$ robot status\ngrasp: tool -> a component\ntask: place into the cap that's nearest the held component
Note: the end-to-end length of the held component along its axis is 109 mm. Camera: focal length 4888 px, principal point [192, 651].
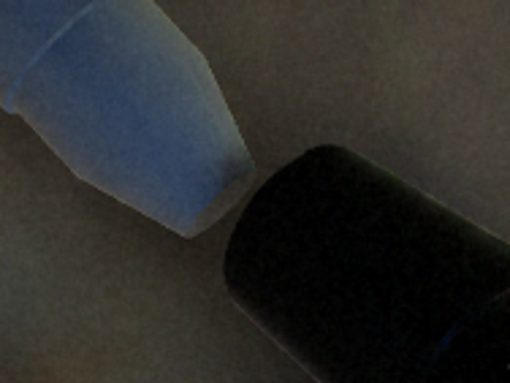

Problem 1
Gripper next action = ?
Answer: Swing the component's tail end 10 degrees toward the bottom of the picture and 20 degrees to the far side, pivoting on its leading end. Move the component 2 mm toward the top of the picture and 1 mm to the far side. Then guide it straight in.
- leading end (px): [221, 204]
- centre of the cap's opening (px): [291, 225]
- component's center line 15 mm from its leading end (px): [100, 73]
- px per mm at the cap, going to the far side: 6.2
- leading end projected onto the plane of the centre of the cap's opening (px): [271, 242]
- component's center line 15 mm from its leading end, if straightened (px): [98, 111]
